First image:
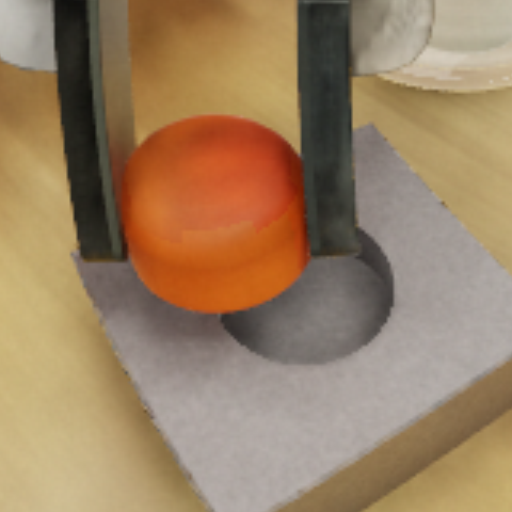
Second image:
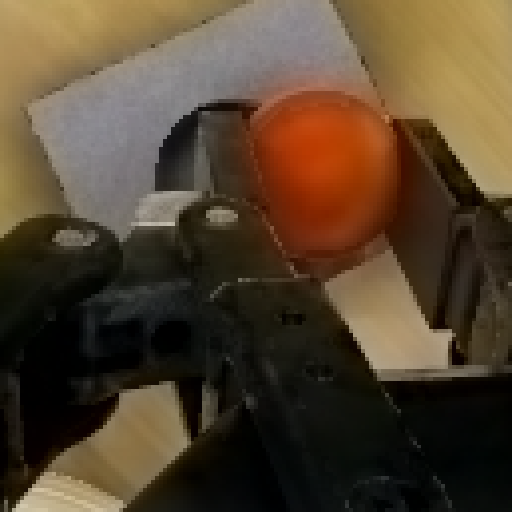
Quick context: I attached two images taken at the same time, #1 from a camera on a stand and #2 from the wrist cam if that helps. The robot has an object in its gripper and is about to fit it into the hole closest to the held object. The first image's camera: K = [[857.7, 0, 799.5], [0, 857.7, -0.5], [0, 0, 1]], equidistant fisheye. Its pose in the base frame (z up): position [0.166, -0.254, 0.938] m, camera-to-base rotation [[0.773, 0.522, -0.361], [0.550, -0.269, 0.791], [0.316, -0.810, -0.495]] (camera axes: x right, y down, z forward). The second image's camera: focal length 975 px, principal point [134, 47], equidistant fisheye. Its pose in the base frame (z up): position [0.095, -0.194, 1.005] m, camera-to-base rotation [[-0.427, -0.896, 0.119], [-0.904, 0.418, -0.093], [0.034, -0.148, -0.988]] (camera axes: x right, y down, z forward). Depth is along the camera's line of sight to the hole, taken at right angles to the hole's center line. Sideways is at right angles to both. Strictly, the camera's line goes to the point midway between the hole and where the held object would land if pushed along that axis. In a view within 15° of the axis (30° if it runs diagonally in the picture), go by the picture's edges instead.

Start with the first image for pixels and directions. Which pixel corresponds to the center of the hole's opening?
[302, 283]
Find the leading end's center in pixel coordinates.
[222, 239]
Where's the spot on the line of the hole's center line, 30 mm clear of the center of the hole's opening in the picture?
[286, 154]
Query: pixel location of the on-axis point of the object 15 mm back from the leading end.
[206, 161]
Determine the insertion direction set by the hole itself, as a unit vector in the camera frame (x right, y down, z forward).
[-0.32, 0.81, 0.49]
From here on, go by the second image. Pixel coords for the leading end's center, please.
[309, 170]
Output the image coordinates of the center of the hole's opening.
[235, 178]
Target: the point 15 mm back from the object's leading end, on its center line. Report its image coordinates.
[329, 178]
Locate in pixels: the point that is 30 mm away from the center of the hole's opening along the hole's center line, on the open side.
[260, 176]
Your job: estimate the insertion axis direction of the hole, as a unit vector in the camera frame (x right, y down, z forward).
[-0.03, 0.15, 0.99]
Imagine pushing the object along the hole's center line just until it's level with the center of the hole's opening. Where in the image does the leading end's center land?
[294, 172]
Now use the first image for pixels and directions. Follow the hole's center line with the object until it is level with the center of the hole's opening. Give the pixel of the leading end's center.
[235, 294]
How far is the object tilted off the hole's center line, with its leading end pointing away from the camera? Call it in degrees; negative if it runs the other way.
-7
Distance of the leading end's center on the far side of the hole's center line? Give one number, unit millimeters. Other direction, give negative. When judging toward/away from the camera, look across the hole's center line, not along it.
0
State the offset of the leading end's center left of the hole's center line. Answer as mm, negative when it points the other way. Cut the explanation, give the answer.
12
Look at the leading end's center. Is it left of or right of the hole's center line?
Left
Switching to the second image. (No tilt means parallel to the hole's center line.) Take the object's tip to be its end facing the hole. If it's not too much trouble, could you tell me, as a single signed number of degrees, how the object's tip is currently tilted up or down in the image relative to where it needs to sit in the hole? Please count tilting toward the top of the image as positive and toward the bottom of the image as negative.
+6°
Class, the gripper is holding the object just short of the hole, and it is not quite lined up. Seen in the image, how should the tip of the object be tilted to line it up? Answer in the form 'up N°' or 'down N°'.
down 6°
